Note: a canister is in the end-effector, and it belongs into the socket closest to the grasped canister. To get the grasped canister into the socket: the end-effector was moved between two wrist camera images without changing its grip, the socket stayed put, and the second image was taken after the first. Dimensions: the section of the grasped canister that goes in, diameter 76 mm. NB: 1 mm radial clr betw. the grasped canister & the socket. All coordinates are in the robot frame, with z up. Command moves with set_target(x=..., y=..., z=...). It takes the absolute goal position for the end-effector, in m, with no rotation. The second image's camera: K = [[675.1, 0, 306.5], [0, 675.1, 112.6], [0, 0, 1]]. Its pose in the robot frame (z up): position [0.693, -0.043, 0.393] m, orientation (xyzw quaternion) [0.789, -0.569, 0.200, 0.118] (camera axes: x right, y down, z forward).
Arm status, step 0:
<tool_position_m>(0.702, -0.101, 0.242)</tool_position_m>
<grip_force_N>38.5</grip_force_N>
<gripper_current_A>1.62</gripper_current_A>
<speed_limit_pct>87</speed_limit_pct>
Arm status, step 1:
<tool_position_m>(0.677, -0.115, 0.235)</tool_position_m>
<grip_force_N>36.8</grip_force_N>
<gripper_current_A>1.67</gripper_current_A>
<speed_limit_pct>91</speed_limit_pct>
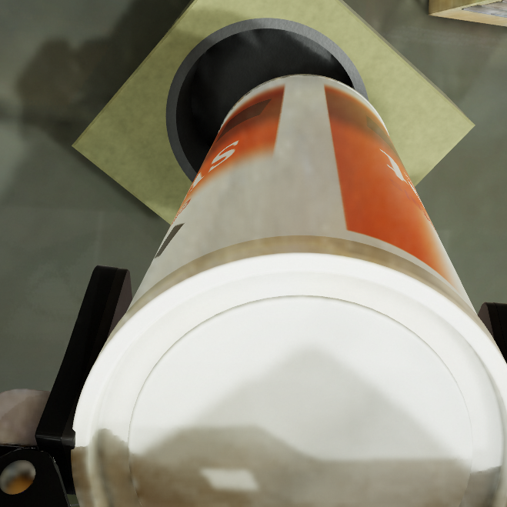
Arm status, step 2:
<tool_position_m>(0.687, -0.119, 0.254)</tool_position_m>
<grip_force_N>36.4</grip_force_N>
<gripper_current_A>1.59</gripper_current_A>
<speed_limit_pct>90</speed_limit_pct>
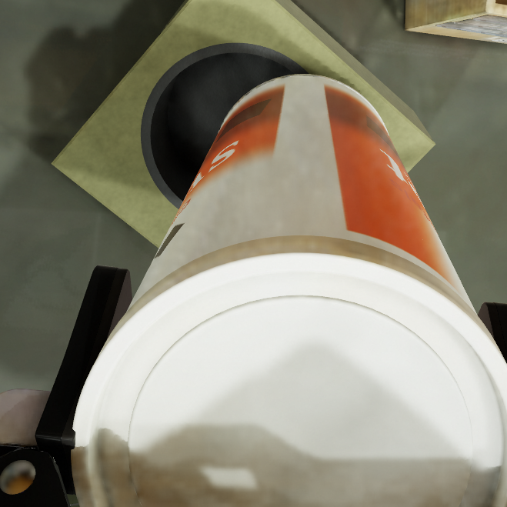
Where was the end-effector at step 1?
(0.677, -0.115, 0.235)
